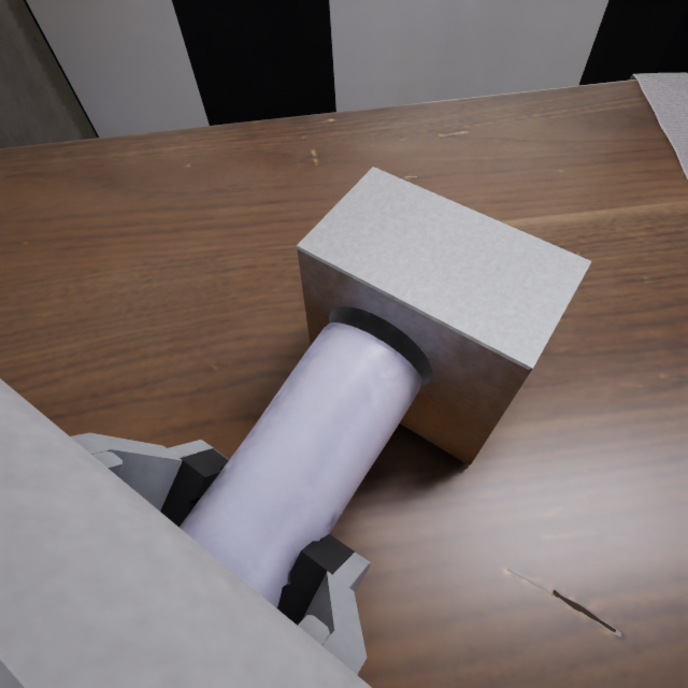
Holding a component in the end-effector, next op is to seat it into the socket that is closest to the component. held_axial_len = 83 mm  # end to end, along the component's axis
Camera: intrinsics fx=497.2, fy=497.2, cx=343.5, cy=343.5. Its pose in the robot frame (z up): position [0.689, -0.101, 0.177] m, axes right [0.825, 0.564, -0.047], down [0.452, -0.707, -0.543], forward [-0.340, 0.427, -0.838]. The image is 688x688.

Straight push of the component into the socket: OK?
No. Tilt the component's rear end 3° left and 8° towards the camera, pivoting on its leading end. Then push it straight in.

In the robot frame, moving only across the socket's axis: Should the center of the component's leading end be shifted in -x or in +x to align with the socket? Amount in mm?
0.0 mm

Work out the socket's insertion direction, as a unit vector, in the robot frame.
[0.00, 1.00, 0.00]

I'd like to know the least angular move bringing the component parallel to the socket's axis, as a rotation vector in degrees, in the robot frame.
[-8, 0, 0]

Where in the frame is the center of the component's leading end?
[373, 354]

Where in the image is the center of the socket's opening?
[378, 347]

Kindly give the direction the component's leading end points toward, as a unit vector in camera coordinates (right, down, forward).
[0.55, -0.78, 0.30]

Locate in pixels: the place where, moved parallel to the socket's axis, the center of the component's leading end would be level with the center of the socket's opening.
[378, 347]

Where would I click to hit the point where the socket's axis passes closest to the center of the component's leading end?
[373, 354]
